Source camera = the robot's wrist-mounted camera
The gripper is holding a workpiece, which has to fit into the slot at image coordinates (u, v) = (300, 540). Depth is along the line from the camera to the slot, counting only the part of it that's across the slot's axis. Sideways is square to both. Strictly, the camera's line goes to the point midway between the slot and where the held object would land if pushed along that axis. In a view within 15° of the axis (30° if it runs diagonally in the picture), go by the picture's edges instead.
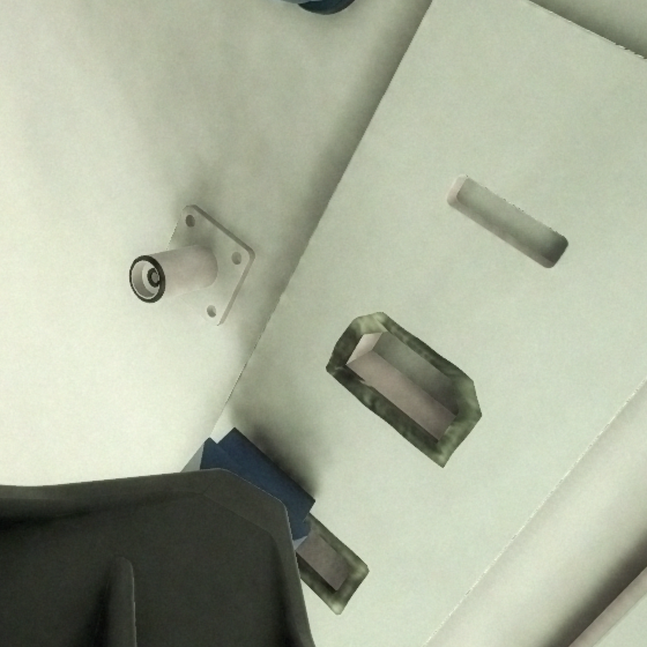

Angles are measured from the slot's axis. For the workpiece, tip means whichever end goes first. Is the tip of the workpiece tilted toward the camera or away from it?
away

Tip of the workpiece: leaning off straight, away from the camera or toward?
Away

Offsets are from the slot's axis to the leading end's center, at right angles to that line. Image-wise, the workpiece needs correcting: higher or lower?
Lower

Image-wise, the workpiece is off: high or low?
High

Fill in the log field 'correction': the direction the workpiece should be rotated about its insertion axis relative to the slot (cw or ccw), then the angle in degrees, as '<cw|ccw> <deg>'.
ccw 7

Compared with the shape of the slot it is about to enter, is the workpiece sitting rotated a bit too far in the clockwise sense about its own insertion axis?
Yes
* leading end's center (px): (264,476)
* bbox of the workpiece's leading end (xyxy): [213, 426, 316, 525]
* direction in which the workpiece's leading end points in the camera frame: [0.31, -0.13, 0.94]
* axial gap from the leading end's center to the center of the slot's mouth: 3.2 mm
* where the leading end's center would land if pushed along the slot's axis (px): (274,468)
